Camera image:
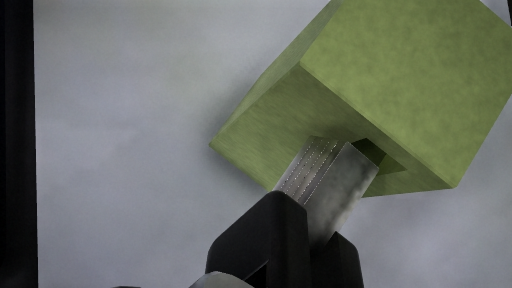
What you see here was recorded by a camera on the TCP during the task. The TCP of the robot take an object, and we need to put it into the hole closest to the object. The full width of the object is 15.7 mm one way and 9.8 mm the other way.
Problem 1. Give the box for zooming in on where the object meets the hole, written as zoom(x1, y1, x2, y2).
zoom(290, 40, 500, 250)
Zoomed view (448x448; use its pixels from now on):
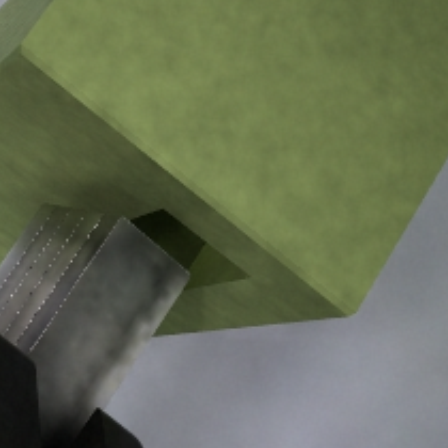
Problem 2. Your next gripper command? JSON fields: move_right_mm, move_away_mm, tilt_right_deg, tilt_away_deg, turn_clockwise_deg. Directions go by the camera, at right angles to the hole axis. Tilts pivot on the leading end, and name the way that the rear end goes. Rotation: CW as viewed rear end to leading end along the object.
{"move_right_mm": 5.4, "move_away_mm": 0.4, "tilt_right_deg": 0, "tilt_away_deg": -5, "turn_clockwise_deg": -15}
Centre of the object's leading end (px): x=115, y=234
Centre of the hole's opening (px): x=169, y=253
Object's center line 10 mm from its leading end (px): x=60, y=316
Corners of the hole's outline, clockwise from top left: x=96, y=231, x=164, y=207, x=252, y=277, x=173, y=292
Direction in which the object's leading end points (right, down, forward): [0.57, -0.80, 0.17]
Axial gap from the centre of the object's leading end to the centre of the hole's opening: 2 mm
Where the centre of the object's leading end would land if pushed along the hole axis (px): x=124, y=222
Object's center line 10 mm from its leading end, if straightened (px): x=61, y=315
